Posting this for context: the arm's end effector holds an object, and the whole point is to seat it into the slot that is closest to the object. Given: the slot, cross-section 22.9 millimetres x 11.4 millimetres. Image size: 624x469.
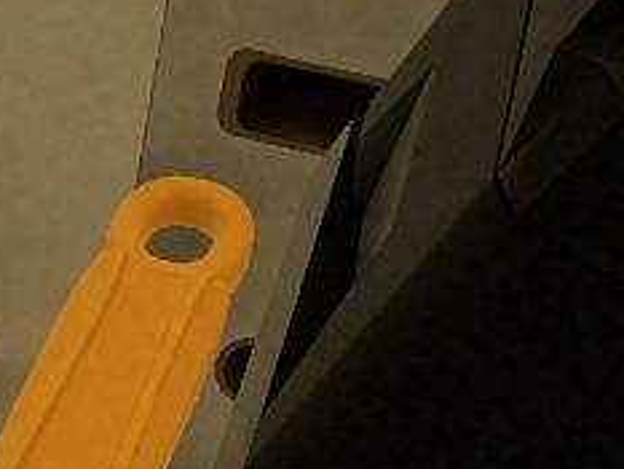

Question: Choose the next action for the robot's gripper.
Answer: Tilt the object's back end 2° toward the viewer, pivoting on its leading end. Shift the object 1.09 cm to the right and 0.32 cm toward the viewer. Then slide it straight in.
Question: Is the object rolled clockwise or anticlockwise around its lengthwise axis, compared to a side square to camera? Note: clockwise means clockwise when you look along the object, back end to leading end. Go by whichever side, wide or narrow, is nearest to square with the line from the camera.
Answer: anticlockwise
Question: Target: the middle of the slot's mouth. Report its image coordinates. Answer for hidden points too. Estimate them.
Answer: (320, 110)
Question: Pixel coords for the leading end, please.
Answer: (202, 194)
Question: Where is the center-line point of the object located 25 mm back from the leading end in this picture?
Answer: (151, 303)
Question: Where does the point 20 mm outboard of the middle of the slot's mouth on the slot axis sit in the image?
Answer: (295, 184)
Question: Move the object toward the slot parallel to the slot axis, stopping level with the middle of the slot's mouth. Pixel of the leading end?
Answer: (239, 103)
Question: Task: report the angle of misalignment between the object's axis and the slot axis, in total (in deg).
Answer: 3
